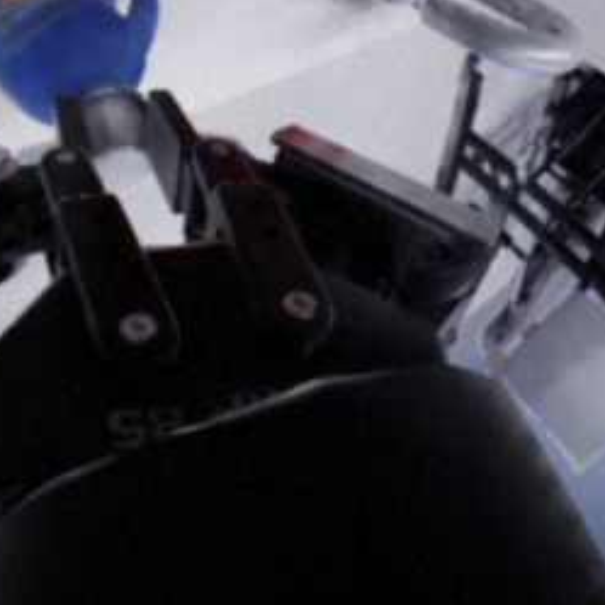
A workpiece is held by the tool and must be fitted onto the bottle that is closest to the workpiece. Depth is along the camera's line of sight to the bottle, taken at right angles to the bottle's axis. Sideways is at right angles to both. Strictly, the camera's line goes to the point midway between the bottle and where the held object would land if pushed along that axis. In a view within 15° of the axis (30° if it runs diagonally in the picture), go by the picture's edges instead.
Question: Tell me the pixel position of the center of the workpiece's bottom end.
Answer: (107, 113)
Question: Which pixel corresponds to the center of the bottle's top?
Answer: (94, 90)
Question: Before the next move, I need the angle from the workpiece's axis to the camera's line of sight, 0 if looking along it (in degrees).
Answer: 43 deg
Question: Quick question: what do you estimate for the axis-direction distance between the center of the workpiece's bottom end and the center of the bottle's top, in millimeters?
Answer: 11.4 mm
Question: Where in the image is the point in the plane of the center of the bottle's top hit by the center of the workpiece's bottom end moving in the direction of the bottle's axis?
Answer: (95, 95)
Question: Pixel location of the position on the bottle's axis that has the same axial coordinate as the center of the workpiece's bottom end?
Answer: (106, 107)
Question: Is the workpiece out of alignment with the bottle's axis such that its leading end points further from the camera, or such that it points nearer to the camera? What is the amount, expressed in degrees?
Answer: Nearer, 1 deg
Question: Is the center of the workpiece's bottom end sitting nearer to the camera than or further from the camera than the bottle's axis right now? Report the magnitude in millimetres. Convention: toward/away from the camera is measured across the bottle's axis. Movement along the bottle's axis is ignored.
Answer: Further, 2.2 mm
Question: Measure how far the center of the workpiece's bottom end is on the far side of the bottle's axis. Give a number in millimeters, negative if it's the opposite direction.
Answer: 2.2
